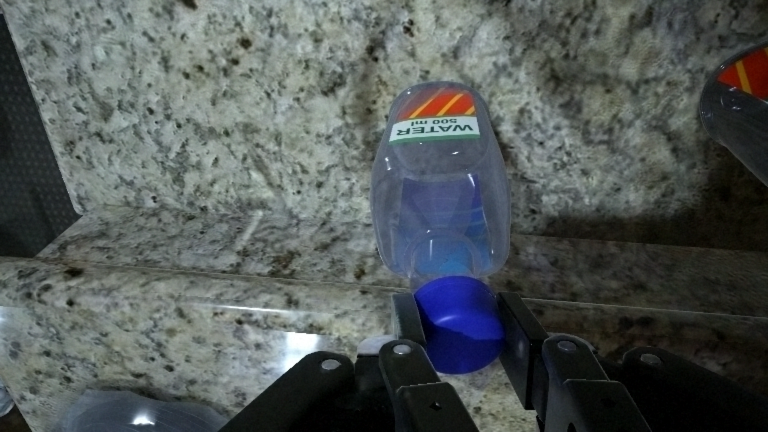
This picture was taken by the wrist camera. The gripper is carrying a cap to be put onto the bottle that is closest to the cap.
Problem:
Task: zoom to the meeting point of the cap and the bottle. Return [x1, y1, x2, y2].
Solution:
[380, 210, 530, 360]
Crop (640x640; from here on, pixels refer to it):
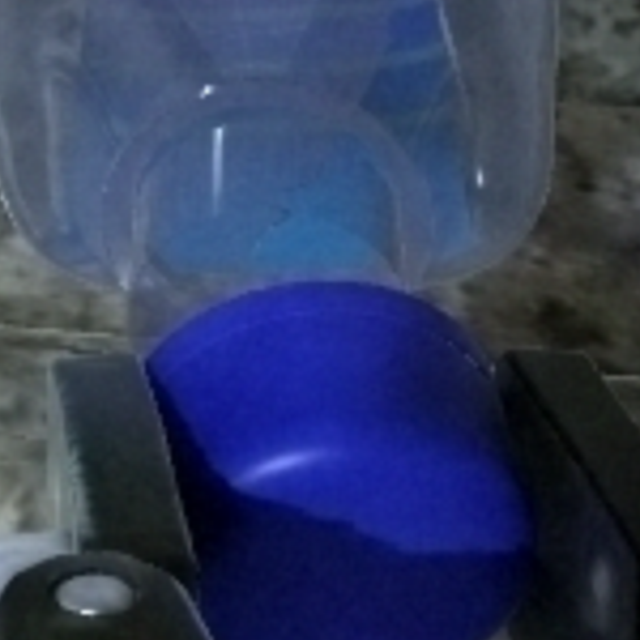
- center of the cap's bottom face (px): (307, 417)
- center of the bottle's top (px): (267, 325)
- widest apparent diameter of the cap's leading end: 378 px
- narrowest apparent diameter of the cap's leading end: 267 px
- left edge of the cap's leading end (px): (119, 434)
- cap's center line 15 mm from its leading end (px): (336, 559)
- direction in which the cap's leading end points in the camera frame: [-0.03, -0.56, 0.83]
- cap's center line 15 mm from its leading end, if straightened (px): (311, 552)
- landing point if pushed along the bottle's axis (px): (303, 300)

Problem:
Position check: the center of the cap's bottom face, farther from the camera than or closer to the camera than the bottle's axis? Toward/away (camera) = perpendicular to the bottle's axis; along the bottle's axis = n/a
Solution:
closer

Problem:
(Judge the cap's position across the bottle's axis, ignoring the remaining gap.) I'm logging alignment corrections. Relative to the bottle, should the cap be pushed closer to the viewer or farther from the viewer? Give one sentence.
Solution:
It should be pushed farther from the viewer.

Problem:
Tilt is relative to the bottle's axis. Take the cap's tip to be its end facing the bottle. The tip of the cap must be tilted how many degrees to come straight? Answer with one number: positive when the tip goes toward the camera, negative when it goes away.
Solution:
-3°

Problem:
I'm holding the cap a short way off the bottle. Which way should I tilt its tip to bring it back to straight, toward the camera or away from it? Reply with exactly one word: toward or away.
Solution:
away

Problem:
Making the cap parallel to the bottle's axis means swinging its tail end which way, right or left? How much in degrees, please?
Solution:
left, 7°

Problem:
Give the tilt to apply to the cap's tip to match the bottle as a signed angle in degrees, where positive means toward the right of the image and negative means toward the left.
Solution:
+7°
